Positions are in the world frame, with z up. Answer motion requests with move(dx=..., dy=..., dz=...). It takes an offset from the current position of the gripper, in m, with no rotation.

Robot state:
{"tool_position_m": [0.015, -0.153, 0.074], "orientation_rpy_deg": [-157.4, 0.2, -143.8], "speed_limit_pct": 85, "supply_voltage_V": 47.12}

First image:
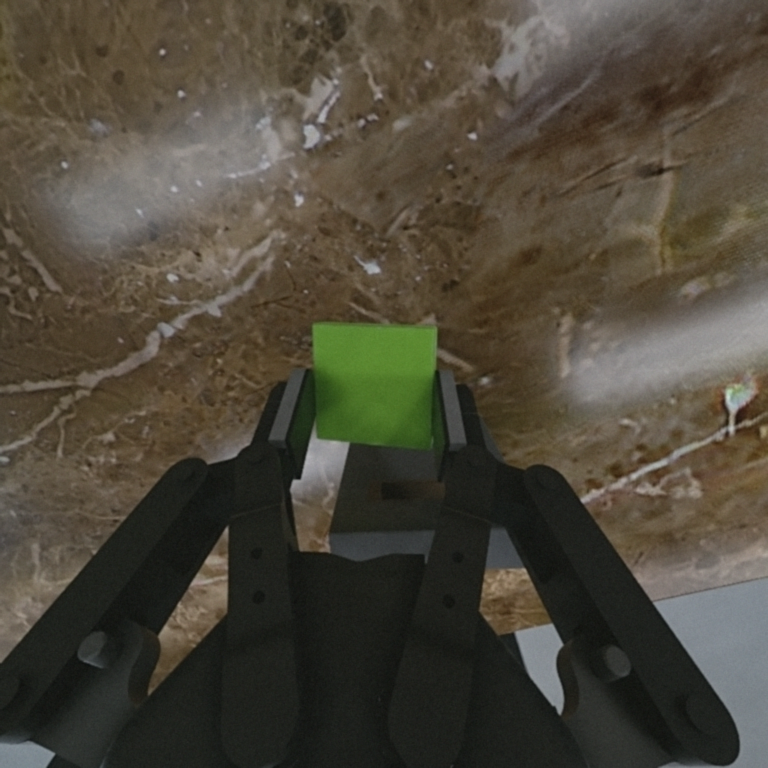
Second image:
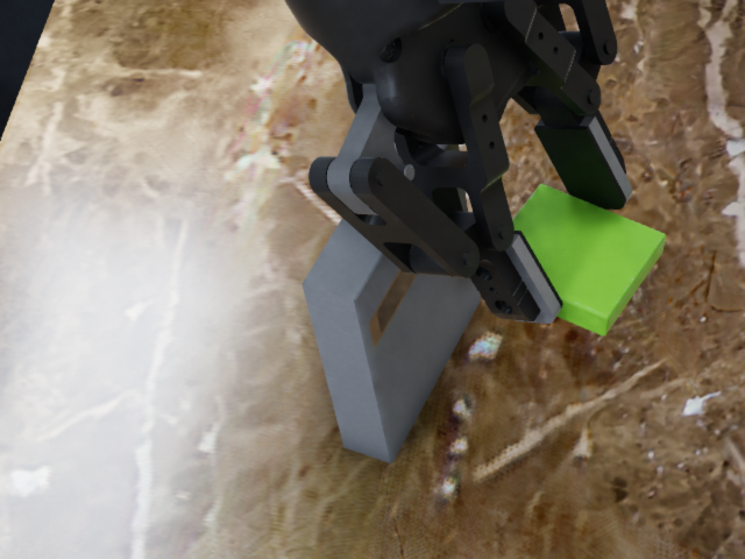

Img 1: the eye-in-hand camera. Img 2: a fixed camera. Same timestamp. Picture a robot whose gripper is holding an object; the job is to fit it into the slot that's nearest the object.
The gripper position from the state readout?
[0.015, -0.153, 0.074]

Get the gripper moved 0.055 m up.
move(dx=0.000, dy=0.000, dz=0.055)
